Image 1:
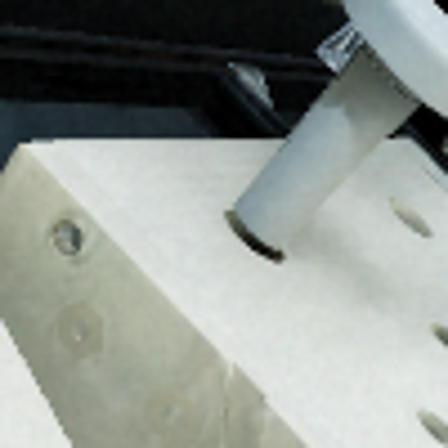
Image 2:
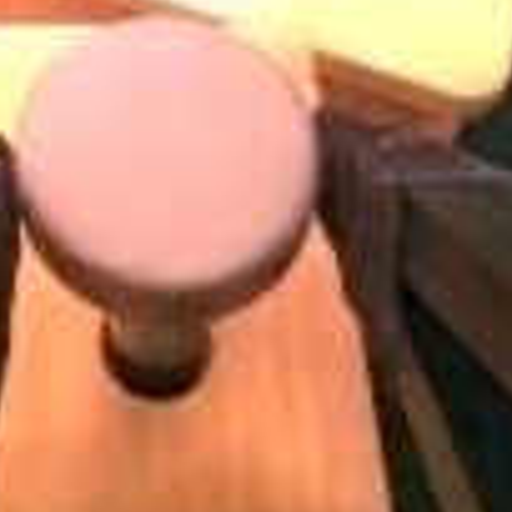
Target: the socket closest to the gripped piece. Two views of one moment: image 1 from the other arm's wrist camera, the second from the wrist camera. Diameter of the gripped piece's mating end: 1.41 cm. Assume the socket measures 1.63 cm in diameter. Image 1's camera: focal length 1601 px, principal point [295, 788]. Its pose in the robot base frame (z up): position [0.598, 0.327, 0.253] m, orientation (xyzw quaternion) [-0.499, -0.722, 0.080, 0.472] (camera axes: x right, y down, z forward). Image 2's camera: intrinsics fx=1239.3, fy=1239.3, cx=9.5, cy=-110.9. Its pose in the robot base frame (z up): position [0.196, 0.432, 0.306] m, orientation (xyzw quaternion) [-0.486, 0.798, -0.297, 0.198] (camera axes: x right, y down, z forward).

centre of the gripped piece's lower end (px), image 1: [257, 226]
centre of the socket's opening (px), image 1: [255, 235]
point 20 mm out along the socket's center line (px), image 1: [310, 163]
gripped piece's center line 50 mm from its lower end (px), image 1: [416, 44]
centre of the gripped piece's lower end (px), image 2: [157, 319]
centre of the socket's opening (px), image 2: [156, 342]
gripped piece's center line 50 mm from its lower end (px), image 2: [164, 163]
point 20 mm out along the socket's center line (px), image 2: [165, 283]
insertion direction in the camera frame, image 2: [0.03, 0.67, 0.75]
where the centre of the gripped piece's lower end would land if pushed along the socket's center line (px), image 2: [156, 327]
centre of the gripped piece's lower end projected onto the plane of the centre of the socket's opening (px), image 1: [249, 235]
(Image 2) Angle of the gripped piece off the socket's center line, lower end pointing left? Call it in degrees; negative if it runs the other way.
-2
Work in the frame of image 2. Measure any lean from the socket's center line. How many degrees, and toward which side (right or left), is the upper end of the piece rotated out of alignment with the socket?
2° to the left
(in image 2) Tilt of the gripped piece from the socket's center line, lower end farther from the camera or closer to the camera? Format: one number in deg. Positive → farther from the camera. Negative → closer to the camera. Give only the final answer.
4
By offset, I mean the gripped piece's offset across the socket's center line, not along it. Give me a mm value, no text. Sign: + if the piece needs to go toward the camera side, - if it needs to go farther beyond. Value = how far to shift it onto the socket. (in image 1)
-2.1
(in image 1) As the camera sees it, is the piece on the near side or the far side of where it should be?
the near side
